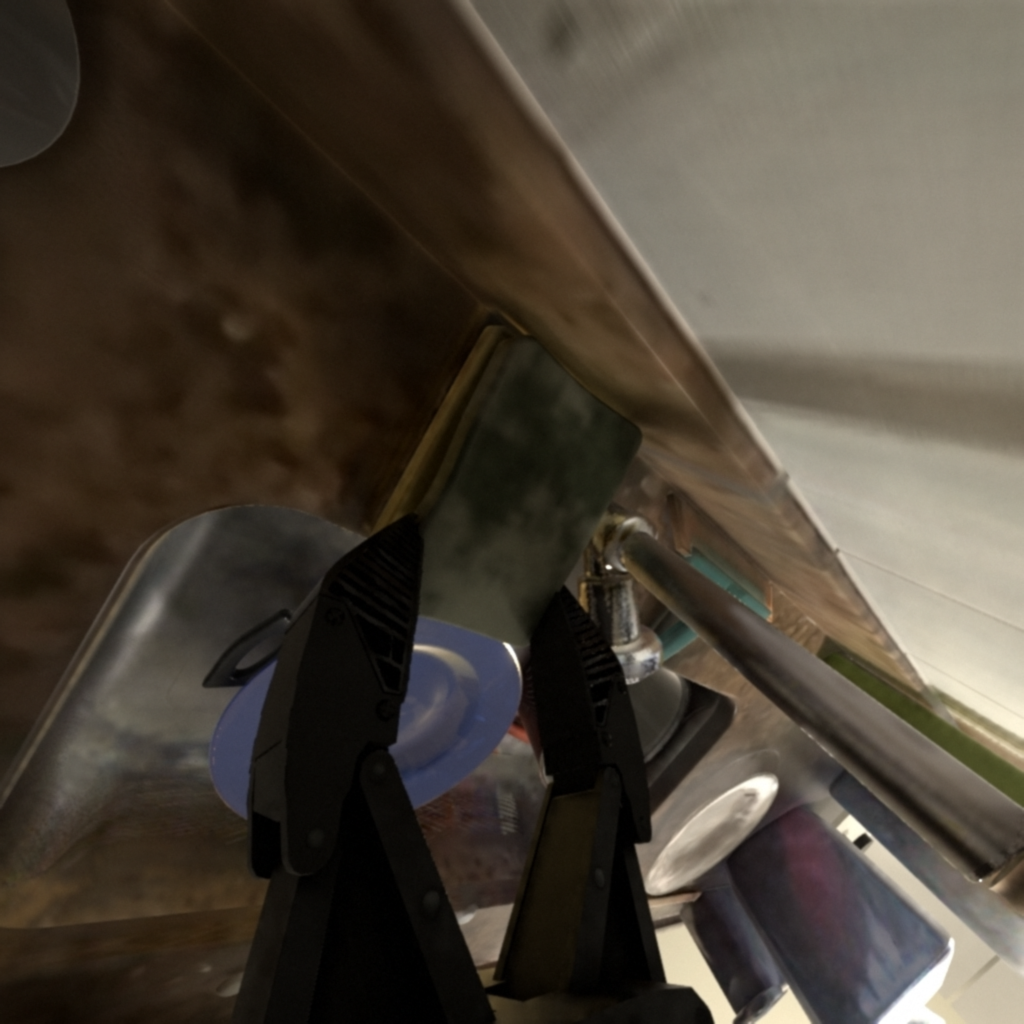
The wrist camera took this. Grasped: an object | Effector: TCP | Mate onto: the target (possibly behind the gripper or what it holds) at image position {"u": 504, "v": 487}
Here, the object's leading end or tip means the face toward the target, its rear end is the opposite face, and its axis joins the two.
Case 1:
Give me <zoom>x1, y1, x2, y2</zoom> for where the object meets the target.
<zoom>190, 140, 730, 680</zoom>
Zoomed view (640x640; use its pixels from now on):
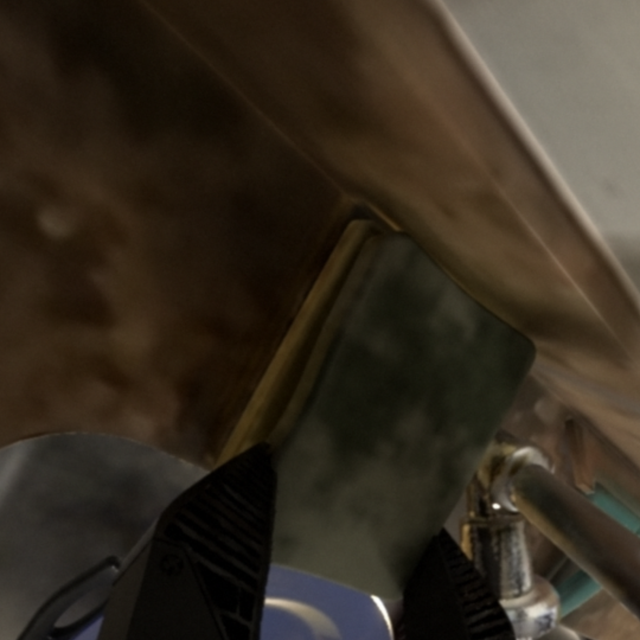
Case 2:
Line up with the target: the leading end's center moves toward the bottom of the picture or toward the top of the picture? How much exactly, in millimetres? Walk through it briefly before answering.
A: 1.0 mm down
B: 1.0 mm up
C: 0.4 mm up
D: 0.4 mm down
Leading end at [374, 426], target at [372, 411]
Gap along the axis ≈ 11.4 mm
Pushed straight on, it lands at [363, 415]
Its miss has a component of 2.5 px toward the bottom of the picture
Scale that way ≈ 2.44 px/mm
Offset = 2.5 / 2.44 = 1.0 mm
So: B
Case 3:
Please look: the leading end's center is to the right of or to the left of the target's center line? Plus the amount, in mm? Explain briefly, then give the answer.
Leading end at [374, 426], target at [372, 411]
Gap along the axis ≈ 11.4 mm
Pushed straight on, it lands at [363, 415]
Its miss has a component of 9.0 px left
Scale that way ≈ 2.49 px/mm
Offset = 9.0 / 2.49 = 3.6 mm
So: 3.6 mm left
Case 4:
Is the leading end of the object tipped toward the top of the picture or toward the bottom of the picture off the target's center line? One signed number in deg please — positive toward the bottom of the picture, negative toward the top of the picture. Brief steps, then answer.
Leading end at [374, 426]
20 mm back along its center line: [400, 442]
If it were straight, that would be at [397, 449]
The difference has a component of 6.2 px toward the top of the picture
At about 2.8 px/mm, that's 6.2 / 2.8 = 2.2 mm
Its rear end leans asin(2.2 / 20) = 6° that way, so its leading end points toward the bottom of the picture
So: +6
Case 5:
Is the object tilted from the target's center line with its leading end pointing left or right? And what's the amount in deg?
3° left
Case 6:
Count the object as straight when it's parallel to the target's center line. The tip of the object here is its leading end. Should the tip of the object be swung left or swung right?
It should be swung right.
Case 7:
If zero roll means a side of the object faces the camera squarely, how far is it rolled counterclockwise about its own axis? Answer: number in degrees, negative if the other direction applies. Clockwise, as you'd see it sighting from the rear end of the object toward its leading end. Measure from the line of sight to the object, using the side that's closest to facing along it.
+5
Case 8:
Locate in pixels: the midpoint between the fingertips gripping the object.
[346, 469]
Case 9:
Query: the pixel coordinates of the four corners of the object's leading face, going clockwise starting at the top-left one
[368, 234], [506, 341], [379, 574], [217, 527]
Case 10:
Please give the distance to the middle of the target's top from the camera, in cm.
17.3 cm
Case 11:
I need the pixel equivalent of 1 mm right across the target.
2.5
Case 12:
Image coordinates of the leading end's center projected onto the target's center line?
[384, 422]
